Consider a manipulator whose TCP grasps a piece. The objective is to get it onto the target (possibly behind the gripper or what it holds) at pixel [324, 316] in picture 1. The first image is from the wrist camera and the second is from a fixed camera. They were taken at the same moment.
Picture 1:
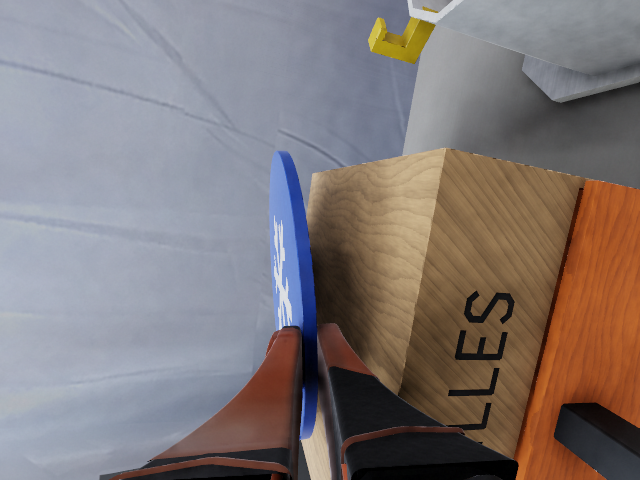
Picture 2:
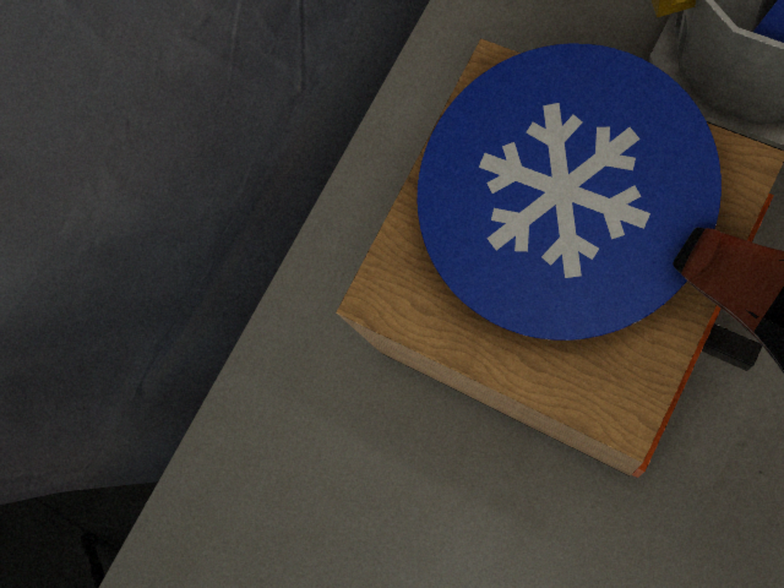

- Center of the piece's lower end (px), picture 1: (289, 286)
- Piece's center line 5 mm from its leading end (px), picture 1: (280, 287)
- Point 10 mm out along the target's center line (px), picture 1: (307, 315)
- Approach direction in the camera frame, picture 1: [0.96, 0.11, 0.26]
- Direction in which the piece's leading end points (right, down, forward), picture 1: [0.97, -0.06, 0.22]
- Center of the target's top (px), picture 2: (555, 234)
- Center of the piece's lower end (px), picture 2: (563, 191)
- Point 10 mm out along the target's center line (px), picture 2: (555, 228)
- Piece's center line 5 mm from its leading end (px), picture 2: (562, 189)
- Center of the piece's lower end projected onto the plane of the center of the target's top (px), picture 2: (563, 206)
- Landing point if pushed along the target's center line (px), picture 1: (327, 289)
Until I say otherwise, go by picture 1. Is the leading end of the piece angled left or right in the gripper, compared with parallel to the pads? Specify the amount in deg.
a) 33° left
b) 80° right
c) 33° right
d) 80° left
b
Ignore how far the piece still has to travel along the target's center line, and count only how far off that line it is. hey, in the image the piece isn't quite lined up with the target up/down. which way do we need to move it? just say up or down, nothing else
down
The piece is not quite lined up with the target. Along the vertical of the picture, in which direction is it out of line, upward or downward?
Upward
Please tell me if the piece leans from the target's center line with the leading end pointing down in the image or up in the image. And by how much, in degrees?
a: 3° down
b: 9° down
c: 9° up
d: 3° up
c
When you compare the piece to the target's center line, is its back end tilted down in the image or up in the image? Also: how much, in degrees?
9° down
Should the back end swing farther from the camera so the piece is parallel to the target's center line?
No
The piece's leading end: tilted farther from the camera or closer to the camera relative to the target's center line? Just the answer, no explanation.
Closer
